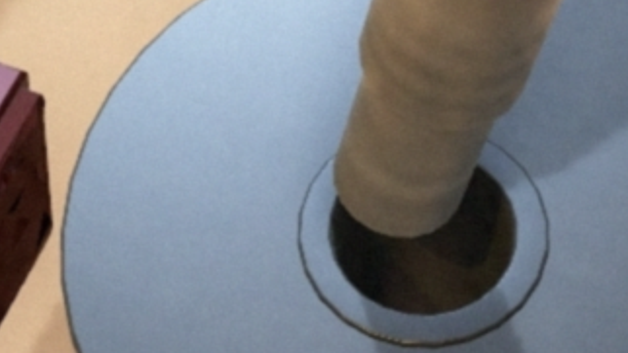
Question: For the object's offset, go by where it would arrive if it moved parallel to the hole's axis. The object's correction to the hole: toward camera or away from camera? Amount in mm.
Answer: Toward camera, 3.1 mm.
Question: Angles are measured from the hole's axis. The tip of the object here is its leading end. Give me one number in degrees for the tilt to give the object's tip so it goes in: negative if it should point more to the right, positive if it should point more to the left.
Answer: -11°
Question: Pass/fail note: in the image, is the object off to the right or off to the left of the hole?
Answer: Off to the left
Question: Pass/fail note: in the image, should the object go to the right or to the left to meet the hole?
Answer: To the right
